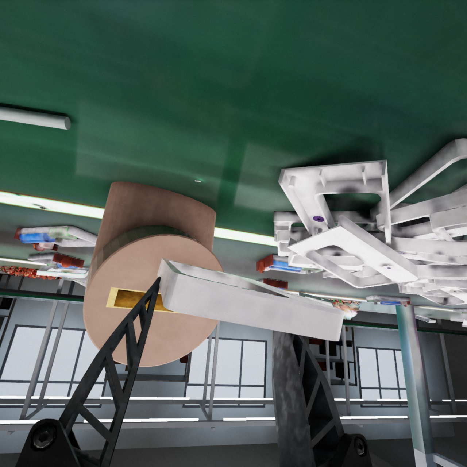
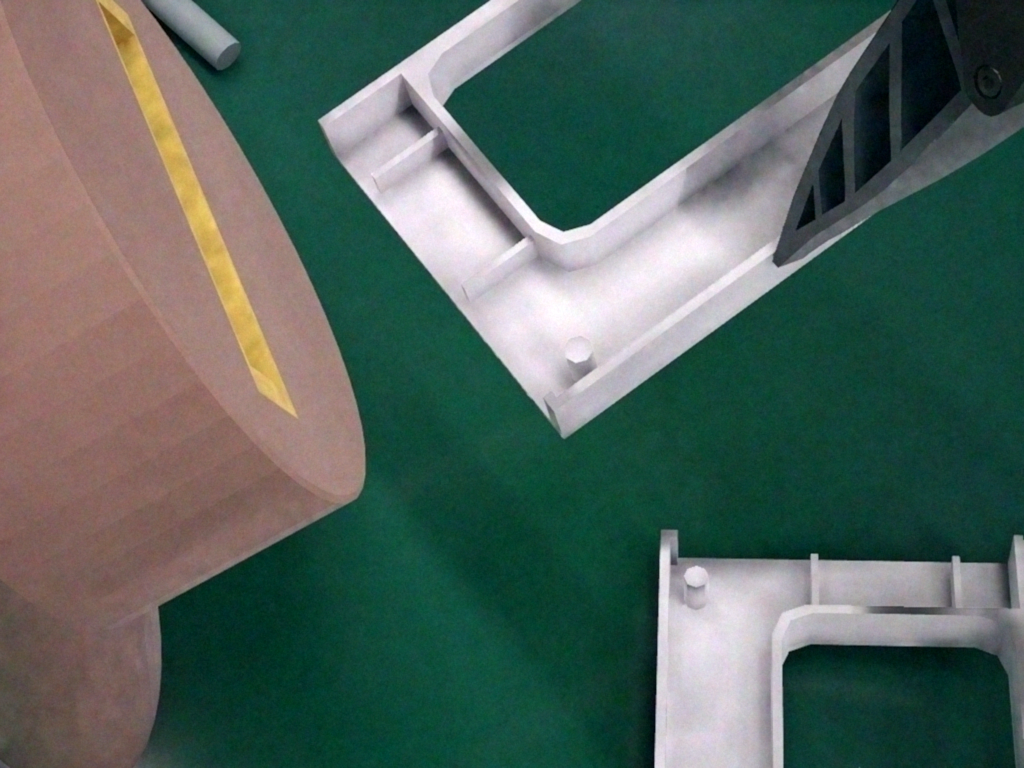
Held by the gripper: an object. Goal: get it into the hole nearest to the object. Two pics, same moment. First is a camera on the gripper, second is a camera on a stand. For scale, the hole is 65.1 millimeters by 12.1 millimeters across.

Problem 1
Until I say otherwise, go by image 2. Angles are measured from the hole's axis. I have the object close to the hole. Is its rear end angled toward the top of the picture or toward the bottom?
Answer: Top
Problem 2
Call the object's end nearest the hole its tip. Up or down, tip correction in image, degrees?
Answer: Up 6°
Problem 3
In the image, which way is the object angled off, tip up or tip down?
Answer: Tip down
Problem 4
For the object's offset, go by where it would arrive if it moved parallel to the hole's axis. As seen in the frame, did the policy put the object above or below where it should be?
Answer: Below
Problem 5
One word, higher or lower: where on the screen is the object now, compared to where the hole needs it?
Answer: lower
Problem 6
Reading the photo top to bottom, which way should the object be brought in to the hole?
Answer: Toward the top
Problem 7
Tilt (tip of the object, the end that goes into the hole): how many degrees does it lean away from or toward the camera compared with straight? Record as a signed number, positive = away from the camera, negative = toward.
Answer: -16°
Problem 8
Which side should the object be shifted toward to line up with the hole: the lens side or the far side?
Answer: the lens side
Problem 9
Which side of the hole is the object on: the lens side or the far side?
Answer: the far side
